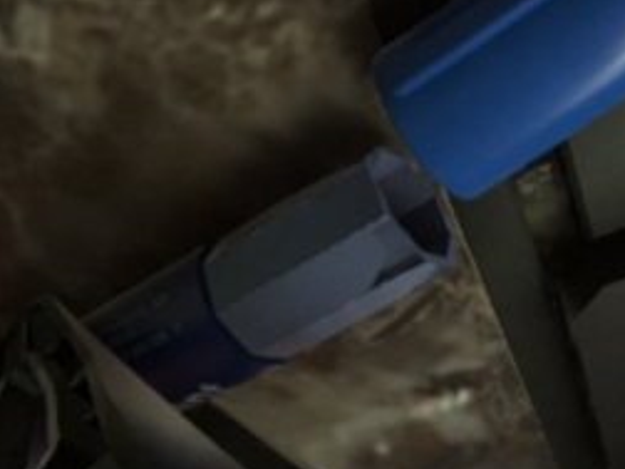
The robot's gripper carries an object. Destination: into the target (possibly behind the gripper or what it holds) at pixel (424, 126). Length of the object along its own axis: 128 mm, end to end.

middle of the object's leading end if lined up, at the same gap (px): [376, 157]
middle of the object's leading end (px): [413, 203]
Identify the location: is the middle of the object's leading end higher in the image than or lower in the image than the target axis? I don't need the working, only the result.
lower
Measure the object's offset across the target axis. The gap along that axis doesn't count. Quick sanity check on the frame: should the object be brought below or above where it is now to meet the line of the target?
Above
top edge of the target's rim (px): [381, 58]
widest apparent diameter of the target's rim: 159 px
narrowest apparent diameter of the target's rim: 46 px
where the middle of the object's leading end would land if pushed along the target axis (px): [461, 174]
